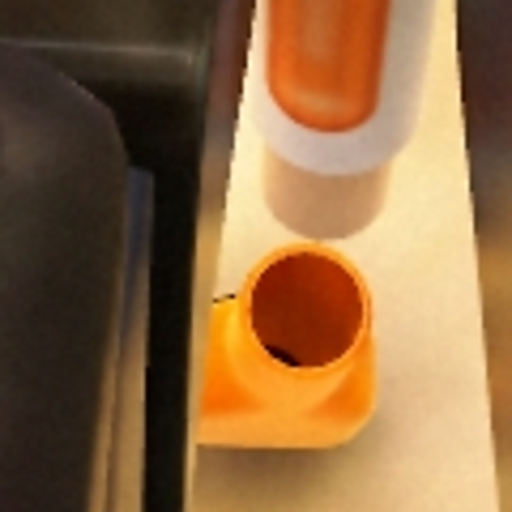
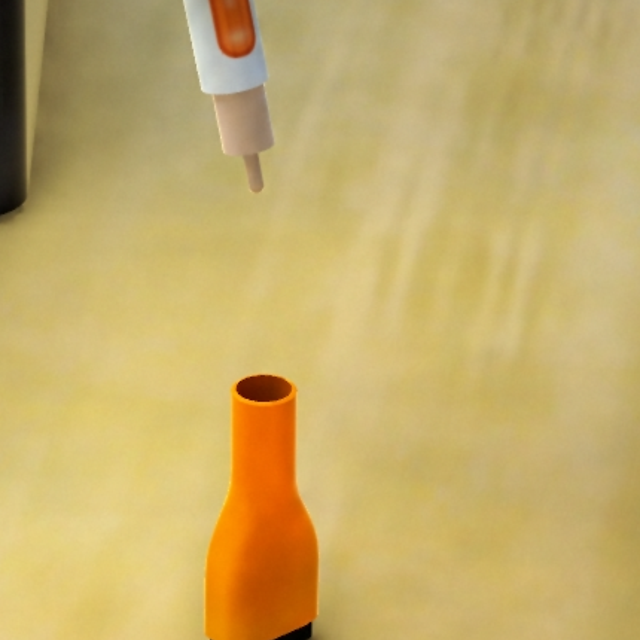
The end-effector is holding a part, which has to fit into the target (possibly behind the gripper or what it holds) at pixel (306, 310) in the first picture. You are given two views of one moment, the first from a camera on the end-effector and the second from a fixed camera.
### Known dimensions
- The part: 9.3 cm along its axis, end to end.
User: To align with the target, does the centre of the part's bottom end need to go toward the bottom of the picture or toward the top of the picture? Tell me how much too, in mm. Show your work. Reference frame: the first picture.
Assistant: Lower end at (318, 231), target at (306, 310)
Gap along the axis ≈ 35.3 mm
Pushed straight in, it lands at (270, 325)
Its miss has a component of 16.5 px toward the bottom of the picture
Scale that way ≈ 13.24 px/mm
Offset = 16.5 / 13.24 = 1.2 mm
Final answer: Up, 1.2 mm

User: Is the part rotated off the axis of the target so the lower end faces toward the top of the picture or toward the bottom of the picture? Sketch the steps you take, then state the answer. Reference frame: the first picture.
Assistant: Lower end at (318, 231)
20 mm back along its center line: (337, 81)
If it were straight, that would be at (355, 157)
The difference has a component of 78.0 px toward the top of the picture
At about 17.63 px/mm, that's 78.0 / 17.63 = 4.4 mm
Its upper end leans asin(4.4 / 20) = 13° that way, so its lower end points toward the bottom of the picture
Final answer: Down

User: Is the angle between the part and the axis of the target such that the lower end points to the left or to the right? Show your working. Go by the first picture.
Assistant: Lower end at (318, 231)
20 mm back along its center line: (337, 81)
If it were straight, that would be at (355, 157)
The difference has a component of 16.2 px to the left
At about 17.77 px/mm, that's 16.2 / 17.77 = 0.9 mm
Its upper end leans asin(0.9 / 20) = 3° that way, so its lower end points to the right
Final answer: Right
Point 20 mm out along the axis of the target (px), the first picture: (335, 259)
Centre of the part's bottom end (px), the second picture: (257, 193)
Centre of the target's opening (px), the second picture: (263, 388)
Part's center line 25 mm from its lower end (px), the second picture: (228, 36)
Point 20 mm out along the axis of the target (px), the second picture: (265, 274)
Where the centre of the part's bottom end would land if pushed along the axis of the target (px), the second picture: (256, 397)
